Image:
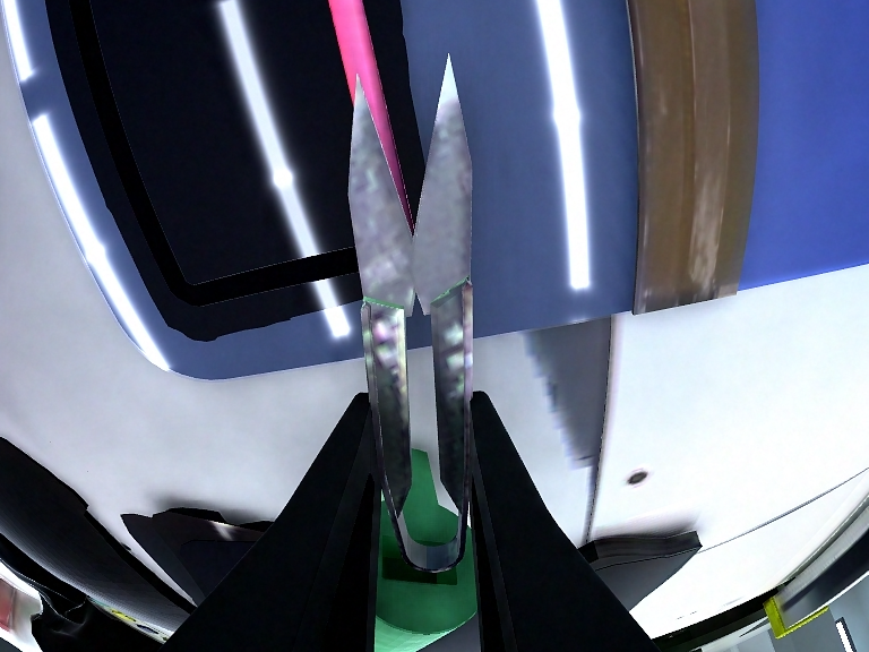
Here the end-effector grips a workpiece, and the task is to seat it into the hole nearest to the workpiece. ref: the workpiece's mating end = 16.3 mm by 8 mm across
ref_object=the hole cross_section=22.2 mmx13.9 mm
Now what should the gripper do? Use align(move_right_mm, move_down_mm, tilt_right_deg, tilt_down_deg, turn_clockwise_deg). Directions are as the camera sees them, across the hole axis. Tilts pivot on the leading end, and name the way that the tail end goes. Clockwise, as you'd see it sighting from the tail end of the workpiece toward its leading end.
align(0.1, -5.0, 22, 12, -4)
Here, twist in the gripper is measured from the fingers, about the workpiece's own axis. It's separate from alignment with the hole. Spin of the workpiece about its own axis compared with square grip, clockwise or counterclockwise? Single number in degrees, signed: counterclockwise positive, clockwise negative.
1.4
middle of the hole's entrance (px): (419, 560)
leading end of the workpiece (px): (433, 561)
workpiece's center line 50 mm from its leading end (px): (424, 400)
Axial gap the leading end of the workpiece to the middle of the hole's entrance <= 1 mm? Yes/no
no
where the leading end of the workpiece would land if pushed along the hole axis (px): (419, 576)
